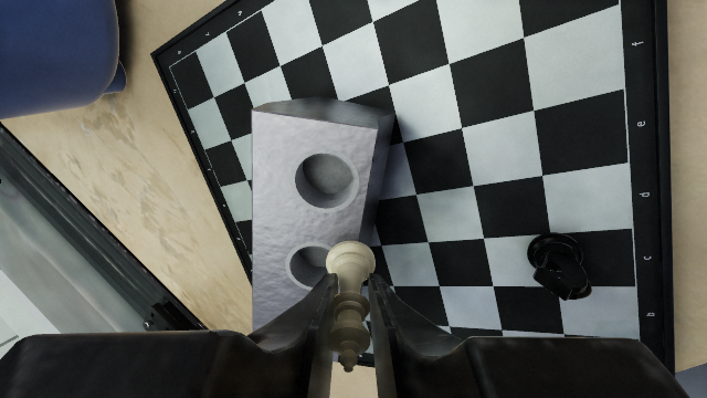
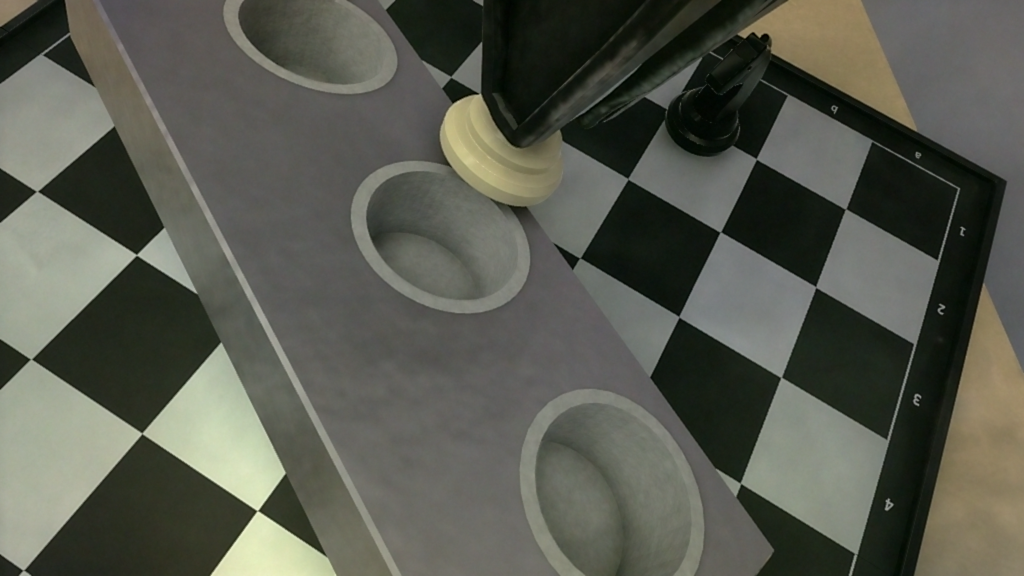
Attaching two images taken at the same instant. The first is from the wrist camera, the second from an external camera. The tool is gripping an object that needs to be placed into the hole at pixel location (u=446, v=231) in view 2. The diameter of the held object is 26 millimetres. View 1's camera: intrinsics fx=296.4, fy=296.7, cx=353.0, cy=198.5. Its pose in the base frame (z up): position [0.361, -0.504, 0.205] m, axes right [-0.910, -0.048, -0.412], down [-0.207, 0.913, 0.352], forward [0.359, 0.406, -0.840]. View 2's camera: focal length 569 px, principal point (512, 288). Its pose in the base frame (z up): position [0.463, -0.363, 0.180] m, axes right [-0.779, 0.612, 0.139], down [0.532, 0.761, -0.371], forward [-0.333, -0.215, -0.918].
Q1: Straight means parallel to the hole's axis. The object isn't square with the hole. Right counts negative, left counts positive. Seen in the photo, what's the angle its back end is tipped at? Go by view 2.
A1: -2°

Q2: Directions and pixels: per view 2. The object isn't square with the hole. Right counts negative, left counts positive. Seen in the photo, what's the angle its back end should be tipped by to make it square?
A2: 2°

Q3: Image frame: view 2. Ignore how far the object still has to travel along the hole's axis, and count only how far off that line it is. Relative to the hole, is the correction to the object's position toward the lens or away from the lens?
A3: Toward the lens

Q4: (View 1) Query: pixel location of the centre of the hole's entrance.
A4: (315, 267)

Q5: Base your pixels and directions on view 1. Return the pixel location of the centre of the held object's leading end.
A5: (350, 260)

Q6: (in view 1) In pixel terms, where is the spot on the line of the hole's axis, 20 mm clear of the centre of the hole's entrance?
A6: (309, 292)

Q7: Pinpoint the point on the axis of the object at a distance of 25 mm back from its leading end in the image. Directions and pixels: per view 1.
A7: (350, 294)

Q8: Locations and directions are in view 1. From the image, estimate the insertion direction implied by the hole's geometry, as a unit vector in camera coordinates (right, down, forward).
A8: [0.04, -0.42, 0.91]

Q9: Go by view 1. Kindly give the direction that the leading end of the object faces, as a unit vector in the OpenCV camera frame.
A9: [0.01, -0.44, 0.90]

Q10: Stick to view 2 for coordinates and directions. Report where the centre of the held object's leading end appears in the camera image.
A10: (498, 156)

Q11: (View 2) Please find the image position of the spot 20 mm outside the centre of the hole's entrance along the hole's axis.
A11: (491, 153)

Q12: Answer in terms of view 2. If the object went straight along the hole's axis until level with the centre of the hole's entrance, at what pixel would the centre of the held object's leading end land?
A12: (491, 170)

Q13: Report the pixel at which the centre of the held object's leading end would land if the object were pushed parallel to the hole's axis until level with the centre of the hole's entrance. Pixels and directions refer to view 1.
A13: (351, 256)
